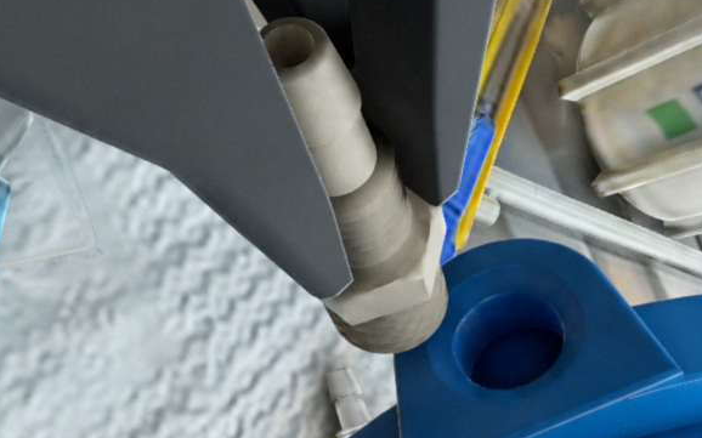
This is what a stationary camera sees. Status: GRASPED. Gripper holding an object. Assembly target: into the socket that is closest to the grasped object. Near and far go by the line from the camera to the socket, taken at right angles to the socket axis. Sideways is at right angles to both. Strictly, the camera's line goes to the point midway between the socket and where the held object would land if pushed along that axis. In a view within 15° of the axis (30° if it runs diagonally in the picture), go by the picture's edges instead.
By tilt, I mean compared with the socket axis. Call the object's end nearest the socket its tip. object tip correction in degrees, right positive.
5
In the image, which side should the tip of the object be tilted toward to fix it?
Right
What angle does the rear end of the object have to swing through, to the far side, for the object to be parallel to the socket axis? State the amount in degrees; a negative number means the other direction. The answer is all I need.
+12
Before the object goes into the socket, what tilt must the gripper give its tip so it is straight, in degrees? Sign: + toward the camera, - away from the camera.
+12°
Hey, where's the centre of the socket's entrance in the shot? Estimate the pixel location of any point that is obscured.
(504, 330)
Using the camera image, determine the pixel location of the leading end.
(389, 302)
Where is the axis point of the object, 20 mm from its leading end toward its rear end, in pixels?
(353, 212)
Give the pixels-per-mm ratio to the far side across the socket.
6.9
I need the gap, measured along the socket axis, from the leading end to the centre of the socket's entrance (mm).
8.1 mm
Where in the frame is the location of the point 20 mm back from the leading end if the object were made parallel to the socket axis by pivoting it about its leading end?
(321, 189)
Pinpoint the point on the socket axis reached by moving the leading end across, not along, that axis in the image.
(487, 292)
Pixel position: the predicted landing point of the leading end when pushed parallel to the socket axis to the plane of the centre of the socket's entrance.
(412, 339)
